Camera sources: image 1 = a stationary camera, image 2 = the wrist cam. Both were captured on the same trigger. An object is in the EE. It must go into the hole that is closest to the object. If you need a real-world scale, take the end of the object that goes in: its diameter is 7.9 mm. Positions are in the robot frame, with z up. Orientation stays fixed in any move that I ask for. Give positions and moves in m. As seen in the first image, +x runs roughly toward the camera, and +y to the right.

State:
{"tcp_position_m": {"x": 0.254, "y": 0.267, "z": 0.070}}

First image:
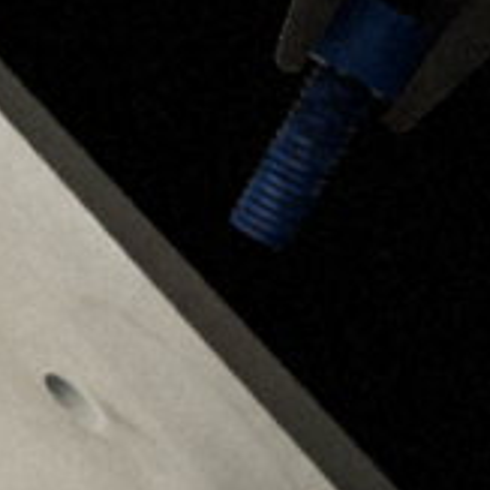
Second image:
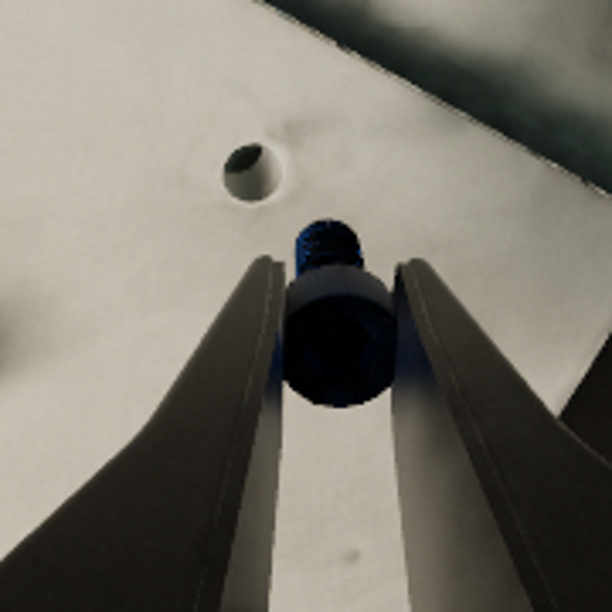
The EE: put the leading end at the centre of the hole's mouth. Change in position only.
{"x": 0.000, "y": -0.003, "z": -0.030}
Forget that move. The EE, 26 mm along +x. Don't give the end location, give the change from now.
{"x": 0.026, "y": 0.000, "z": 0.000}
